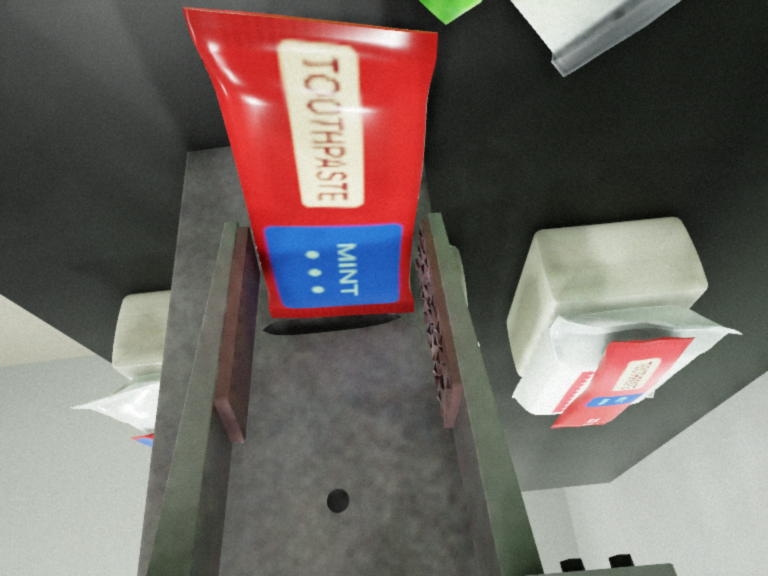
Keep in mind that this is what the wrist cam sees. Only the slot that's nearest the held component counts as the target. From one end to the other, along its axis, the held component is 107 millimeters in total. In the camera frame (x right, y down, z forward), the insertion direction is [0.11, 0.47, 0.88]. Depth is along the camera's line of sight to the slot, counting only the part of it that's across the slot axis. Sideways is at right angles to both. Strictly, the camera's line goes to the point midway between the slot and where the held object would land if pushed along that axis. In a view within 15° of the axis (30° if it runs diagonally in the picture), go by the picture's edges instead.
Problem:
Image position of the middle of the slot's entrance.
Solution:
(331, 323)
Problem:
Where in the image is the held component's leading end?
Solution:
(343, 314)
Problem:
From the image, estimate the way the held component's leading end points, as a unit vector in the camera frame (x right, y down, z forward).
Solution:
[-0.01, 0.55, 0.84]
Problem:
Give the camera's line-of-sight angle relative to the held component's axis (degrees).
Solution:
30°
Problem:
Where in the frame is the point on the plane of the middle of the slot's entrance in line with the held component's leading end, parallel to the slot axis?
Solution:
(346, 321)
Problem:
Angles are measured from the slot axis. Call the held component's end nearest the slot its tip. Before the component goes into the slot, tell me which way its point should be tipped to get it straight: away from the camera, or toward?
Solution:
Away
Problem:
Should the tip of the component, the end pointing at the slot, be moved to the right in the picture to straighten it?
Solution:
Yes
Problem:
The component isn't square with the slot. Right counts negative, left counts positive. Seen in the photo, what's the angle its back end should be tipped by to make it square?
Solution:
8°
